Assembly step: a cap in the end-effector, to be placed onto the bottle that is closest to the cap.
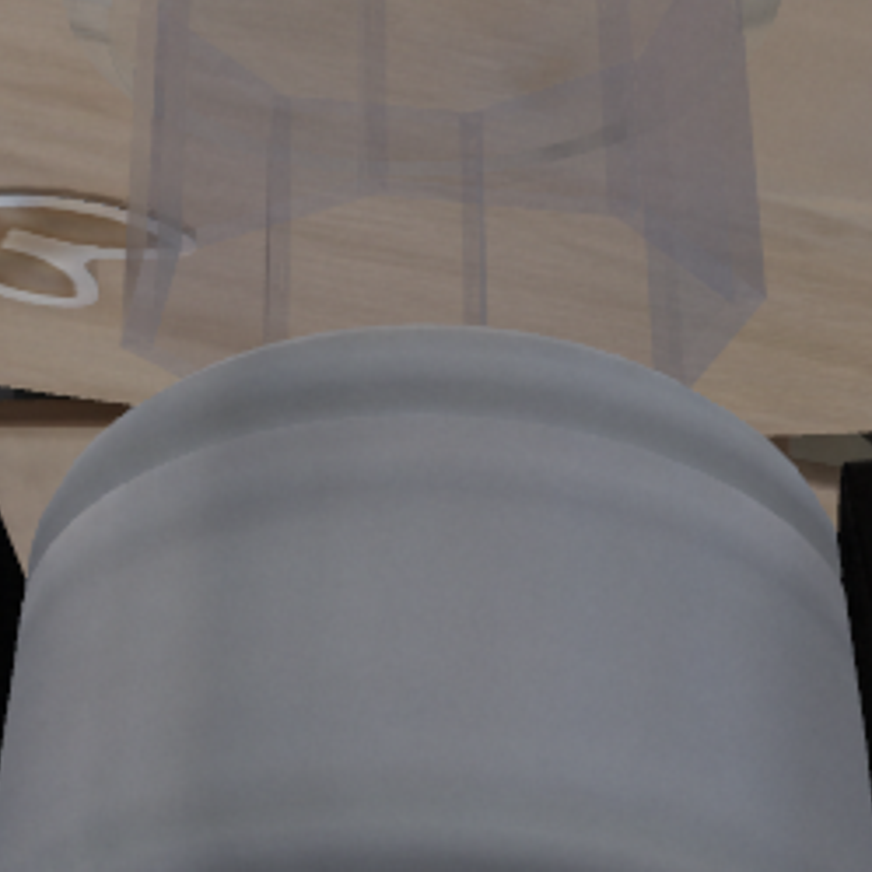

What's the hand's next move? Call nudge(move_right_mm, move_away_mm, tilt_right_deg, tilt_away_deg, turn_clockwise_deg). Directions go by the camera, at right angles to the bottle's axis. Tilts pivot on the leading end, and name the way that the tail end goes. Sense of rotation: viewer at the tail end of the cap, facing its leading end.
nudge(0.1, -1.8, 1, 16, 0)
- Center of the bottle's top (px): [430, 324]
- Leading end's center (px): [430, 546]
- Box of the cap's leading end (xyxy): [51, 302, 826, 739]
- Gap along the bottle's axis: 0.91 cm
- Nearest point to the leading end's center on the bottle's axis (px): [433, 531]
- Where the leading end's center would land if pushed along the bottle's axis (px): [427, 341]
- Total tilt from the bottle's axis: 16°
